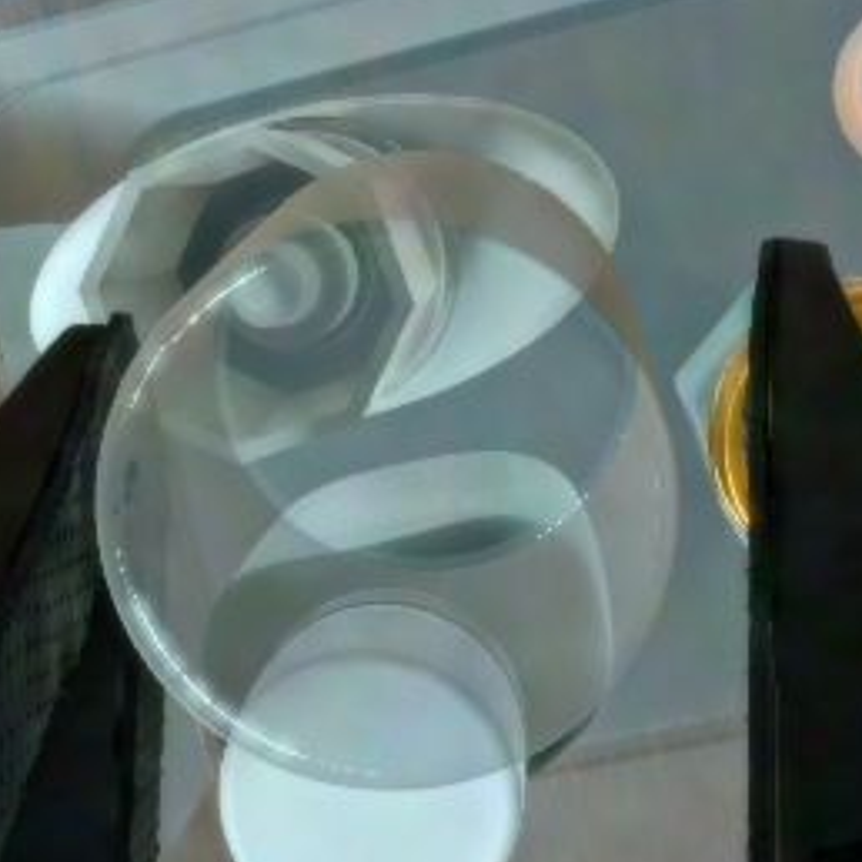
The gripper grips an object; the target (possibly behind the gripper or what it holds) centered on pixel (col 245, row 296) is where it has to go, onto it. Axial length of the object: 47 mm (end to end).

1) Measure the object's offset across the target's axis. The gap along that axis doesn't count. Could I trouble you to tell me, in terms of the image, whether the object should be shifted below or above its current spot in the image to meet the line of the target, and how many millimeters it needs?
Above, 4.6 mm
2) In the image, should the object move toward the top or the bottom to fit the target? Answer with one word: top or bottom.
top
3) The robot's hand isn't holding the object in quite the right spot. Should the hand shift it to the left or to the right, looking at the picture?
It should shift it to the left.
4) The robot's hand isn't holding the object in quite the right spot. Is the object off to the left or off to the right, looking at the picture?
It's off to the right.
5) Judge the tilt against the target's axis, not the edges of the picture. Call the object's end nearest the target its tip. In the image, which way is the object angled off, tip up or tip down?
Tip up
